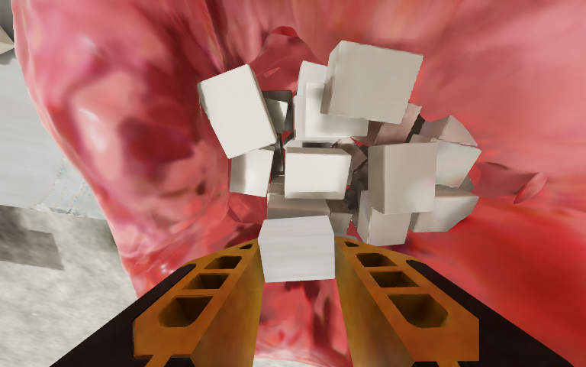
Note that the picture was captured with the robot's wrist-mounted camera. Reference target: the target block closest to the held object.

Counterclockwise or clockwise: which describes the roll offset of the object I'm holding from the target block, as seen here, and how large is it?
Counterclockwise, 10°.

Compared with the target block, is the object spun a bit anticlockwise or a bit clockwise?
anticlockwise

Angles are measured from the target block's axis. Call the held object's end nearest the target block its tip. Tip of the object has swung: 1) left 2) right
2

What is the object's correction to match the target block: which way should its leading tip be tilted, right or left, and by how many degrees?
Left, 4 degrees

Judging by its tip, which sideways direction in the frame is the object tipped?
Right

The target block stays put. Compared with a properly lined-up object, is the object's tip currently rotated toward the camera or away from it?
The tip is rotated 5° away from the camera.

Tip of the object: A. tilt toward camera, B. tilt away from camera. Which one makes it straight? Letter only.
A

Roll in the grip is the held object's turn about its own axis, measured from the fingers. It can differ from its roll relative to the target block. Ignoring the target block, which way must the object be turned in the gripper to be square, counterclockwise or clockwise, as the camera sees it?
It must be turned clockwise in the gripper.

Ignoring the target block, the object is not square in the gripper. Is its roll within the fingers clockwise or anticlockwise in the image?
Anticlockwise

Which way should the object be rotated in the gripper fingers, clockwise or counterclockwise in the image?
Clockwise

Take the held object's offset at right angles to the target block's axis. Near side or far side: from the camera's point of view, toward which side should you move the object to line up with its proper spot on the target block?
Near side

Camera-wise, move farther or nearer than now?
Nearer
